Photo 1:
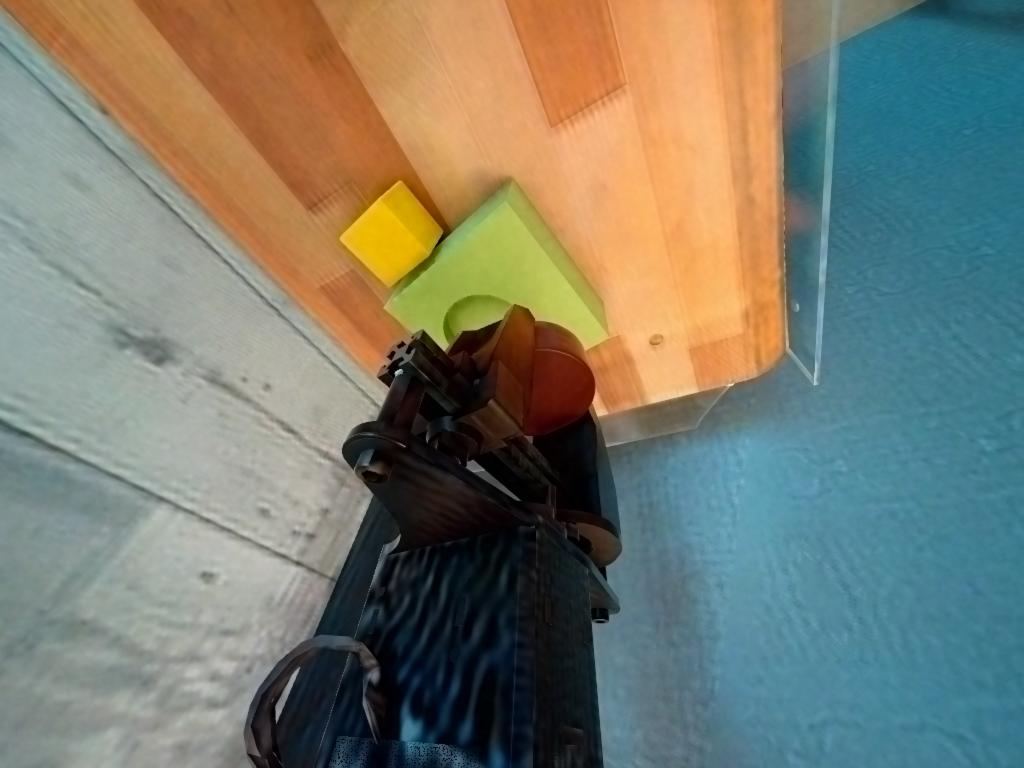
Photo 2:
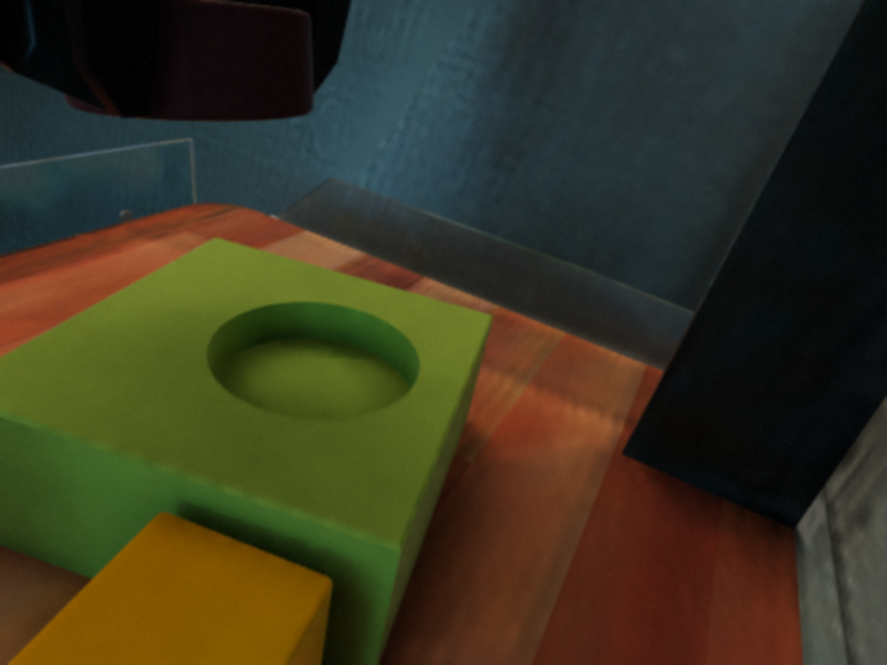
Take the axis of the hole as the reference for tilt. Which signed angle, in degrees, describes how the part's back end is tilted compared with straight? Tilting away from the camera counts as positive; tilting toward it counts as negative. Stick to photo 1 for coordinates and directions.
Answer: -4°
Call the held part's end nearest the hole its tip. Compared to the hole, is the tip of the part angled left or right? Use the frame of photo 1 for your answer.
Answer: Left.
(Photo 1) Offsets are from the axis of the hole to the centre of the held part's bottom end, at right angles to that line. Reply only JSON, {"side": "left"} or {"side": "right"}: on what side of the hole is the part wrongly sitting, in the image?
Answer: {"side": "right"}
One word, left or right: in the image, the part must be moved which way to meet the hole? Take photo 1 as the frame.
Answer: left
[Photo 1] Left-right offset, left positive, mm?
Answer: -21.5 mm
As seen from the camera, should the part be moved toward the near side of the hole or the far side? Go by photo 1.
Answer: far
